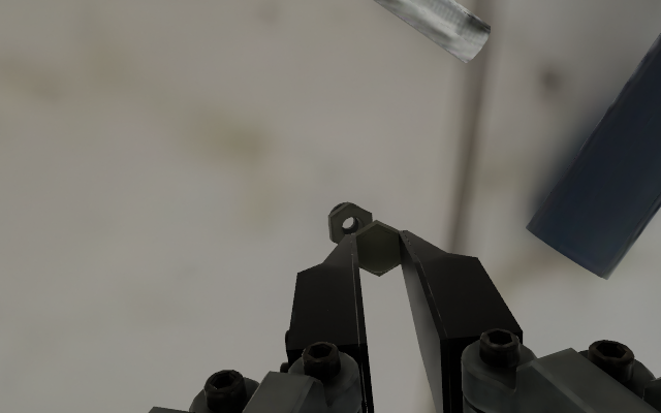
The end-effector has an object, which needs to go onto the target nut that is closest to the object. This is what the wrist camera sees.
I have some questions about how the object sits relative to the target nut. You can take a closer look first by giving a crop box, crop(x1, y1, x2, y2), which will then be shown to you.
crop(310, 160, 430, 280)
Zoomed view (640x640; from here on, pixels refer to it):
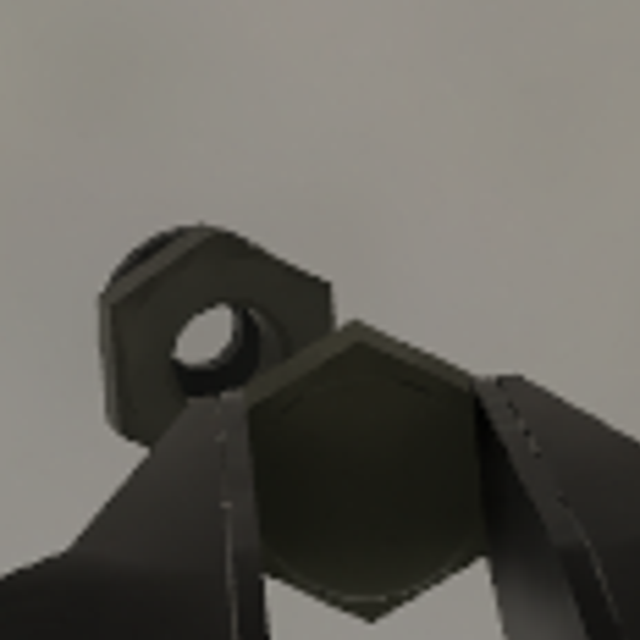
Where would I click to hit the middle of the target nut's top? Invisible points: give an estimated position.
[230, 360]
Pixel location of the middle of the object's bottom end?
[358, 454]
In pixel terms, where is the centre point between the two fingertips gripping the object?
[357, 428]
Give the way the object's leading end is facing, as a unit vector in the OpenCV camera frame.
[0.00, -0.30, 0.96]
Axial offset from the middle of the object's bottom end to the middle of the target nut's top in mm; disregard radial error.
Can't tell exactly from nearly end-on: probably 15 to 33 mm. A side view would help.
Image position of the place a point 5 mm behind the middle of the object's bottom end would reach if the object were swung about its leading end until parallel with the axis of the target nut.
[385, 472]
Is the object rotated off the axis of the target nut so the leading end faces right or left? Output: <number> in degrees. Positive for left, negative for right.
-9.9
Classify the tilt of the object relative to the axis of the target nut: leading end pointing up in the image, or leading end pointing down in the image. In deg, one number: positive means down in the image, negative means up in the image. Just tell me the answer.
-11.0
